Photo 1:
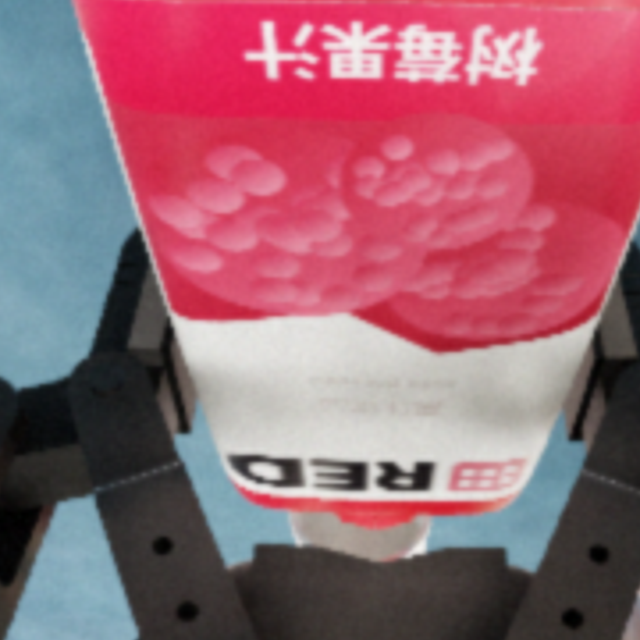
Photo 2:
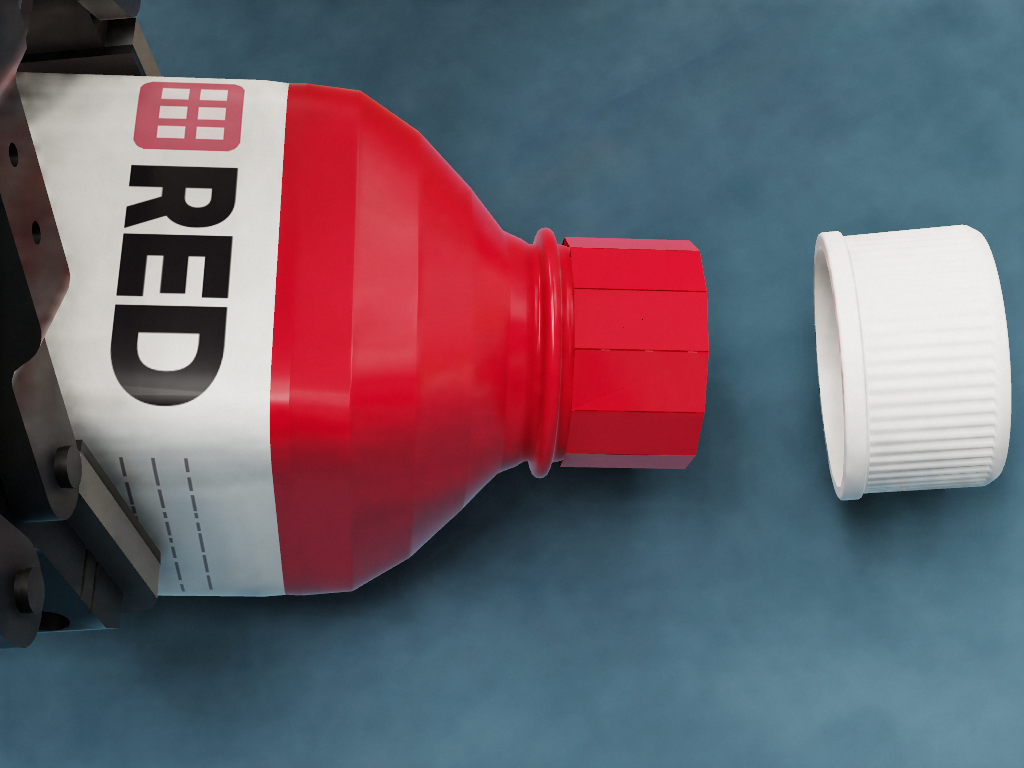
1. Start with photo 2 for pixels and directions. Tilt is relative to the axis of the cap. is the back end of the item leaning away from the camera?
no
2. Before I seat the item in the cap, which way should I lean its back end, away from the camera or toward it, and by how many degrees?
Away from the camera, by 9 degrees.
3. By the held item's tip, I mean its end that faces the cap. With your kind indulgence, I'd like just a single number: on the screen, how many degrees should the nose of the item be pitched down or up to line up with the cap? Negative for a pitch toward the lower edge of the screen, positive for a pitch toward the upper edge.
+6°
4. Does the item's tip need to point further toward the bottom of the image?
No
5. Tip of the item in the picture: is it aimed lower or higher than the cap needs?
lower
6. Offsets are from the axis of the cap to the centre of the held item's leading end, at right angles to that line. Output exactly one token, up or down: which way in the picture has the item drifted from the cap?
up
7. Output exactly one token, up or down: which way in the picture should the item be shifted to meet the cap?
down
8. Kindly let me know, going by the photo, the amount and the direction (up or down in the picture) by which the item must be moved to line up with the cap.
Down, 3.4 mm
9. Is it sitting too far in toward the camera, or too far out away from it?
Too far out away from it
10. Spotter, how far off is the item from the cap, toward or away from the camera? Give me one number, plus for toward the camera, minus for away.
-2.1 mm
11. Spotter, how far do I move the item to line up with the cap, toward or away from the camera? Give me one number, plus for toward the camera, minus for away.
+2.1 mm
